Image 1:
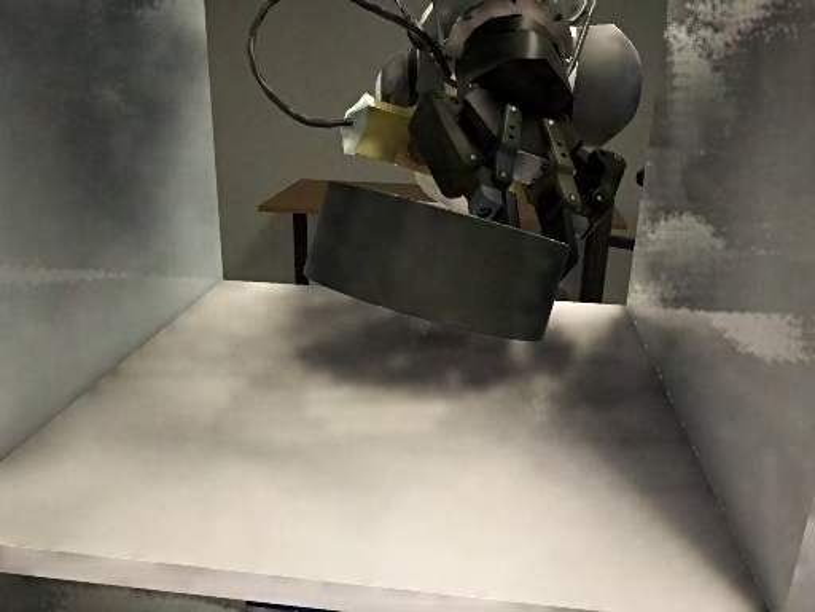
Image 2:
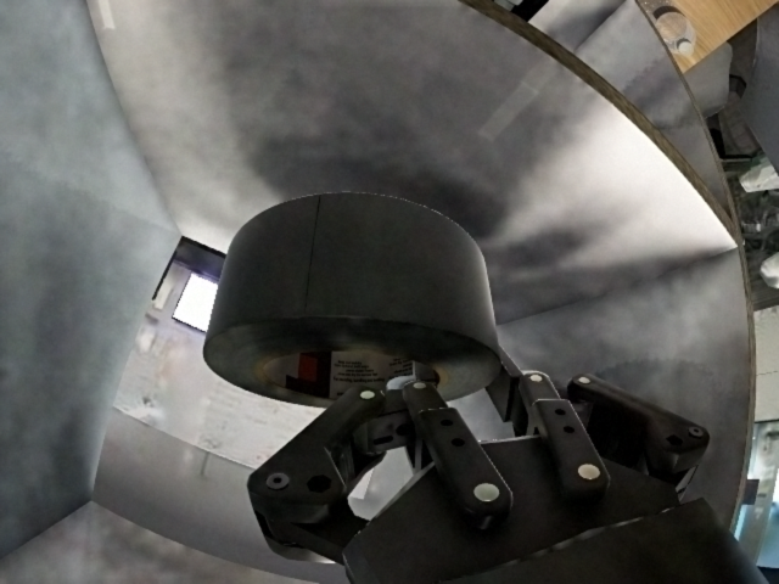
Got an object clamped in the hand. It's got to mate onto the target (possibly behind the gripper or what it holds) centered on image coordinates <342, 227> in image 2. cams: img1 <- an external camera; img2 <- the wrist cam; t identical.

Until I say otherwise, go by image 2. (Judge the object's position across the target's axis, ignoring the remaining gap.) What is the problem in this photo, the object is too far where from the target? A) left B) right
B
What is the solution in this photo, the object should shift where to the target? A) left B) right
A
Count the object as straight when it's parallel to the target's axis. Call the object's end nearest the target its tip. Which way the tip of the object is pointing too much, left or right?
It points too much to the left.
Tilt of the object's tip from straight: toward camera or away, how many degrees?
Away, 14°
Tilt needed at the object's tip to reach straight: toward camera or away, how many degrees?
Toward, 14°
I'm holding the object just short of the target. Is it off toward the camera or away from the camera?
It's off toward the camera.
